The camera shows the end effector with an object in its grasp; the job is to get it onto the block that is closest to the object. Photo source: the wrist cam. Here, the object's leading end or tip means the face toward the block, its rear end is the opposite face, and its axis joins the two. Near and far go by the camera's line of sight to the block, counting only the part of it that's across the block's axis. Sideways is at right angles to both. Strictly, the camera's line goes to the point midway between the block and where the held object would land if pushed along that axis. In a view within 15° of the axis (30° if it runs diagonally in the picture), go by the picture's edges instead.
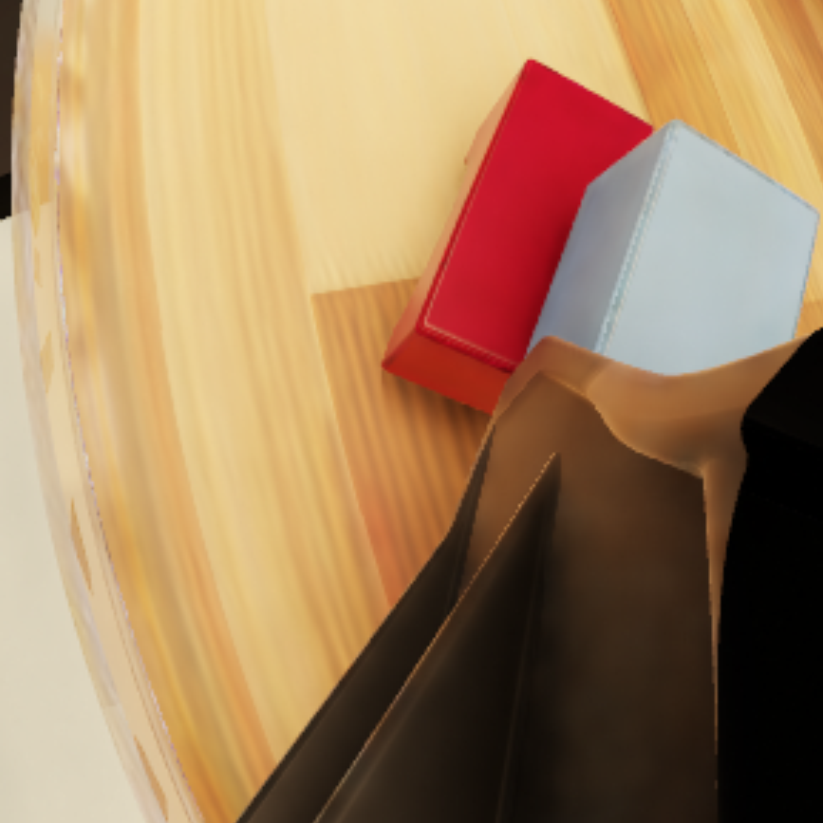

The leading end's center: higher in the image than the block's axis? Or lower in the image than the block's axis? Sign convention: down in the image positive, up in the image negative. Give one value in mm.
27.9
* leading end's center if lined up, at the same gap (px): (564, 199)
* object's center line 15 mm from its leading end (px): (651, 369)
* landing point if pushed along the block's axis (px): (590, 384)
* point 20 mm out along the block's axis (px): (609, 157)
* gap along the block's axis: 4.5 mm
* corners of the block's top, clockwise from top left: (529, 51), (659, 125), (581, 402), (412, 328)
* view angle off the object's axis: 27 deg
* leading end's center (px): (603, 379)
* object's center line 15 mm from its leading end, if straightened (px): (654, 358)
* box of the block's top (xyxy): [412, 51, 659, 402]
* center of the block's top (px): (553, 209)

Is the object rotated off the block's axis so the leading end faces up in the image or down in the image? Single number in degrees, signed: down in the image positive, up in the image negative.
-3

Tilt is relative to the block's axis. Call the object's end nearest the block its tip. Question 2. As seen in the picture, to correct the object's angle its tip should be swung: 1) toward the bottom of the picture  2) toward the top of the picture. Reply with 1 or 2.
1

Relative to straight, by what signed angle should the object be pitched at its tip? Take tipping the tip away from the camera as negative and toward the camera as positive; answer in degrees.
+5°
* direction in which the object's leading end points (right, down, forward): [-0.41, 0.11, 0.91]

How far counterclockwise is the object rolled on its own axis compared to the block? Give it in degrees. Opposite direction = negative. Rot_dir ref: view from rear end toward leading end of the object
0

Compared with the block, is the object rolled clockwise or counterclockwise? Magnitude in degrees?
0 deg
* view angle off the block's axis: 35 deg
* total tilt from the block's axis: 6 deg
